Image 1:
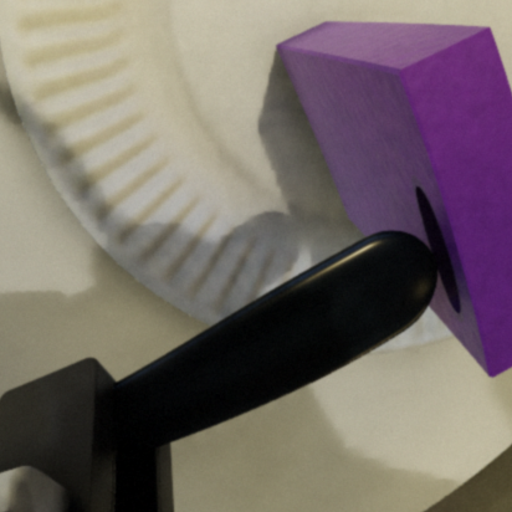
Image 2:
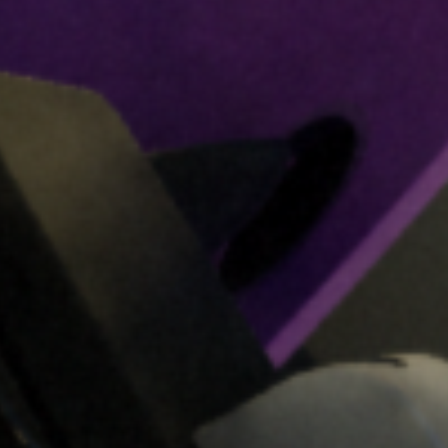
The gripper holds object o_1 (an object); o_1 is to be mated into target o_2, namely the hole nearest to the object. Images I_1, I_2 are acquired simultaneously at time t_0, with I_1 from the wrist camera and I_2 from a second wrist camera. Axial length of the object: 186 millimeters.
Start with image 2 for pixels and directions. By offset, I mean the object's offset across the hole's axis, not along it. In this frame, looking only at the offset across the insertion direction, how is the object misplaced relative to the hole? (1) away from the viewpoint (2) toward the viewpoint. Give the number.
1
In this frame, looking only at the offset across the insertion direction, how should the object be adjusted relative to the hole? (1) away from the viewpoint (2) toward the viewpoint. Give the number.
2
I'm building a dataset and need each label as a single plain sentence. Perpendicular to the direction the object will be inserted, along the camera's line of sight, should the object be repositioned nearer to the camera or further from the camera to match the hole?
It should be repositioned nearer to the camera.
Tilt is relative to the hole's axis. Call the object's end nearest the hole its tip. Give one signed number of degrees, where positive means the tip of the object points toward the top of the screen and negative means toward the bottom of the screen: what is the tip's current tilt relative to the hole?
4.4
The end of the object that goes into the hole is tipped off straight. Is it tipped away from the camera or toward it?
toward
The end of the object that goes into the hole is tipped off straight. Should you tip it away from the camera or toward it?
away
